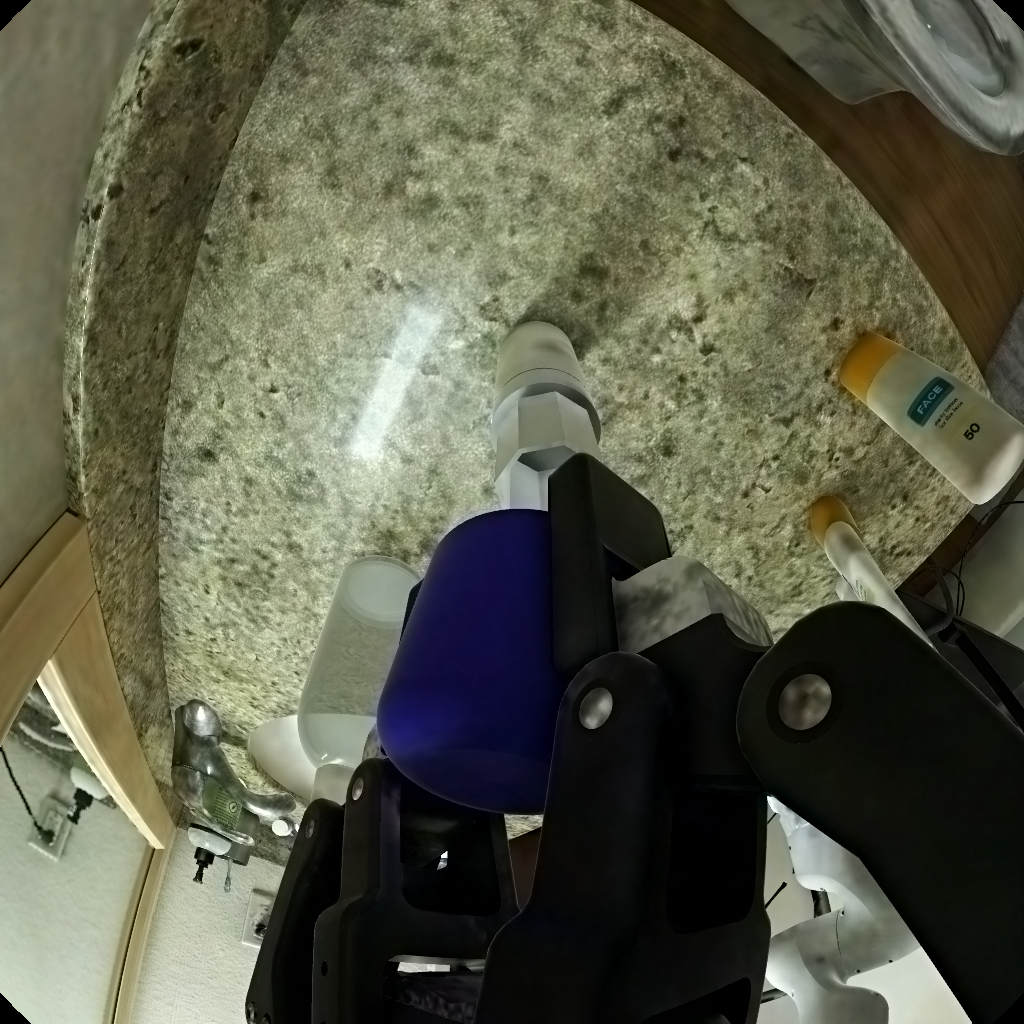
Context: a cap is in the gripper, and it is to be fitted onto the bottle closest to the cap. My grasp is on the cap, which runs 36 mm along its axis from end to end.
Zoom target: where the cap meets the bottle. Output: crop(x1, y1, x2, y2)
crop(230, 370, 830, 970)
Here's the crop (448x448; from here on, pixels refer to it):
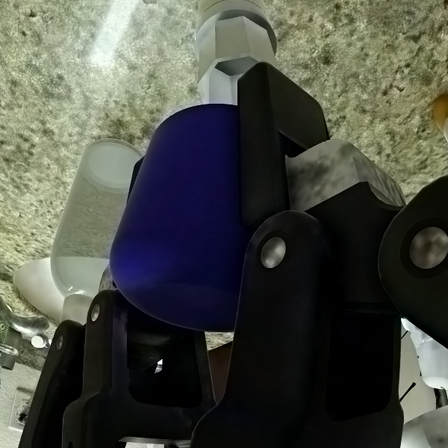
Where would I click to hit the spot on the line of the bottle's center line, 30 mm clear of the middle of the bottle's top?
(247, 149)
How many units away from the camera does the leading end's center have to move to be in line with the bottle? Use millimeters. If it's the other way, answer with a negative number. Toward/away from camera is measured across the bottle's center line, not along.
9.3
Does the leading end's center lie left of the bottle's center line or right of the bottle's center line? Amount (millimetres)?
6.5 mm left
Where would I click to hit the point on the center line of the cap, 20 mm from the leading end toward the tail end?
(211, 236)
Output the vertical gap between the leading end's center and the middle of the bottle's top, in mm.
44.8
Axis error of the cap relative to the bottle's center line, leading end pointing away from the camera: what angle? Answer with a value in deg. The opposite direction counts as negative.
1
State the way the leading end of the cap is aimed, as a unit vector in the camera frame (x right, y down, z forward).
[0.14, -0.58, 0.80]
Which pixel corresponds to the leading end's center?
(223, 166)
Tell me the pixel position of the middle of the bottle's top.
(241, 90)
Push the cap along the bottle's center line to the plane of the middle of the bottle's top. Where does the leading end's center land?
(220, 69)
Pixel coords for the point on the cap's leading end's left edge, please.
(150, 163)
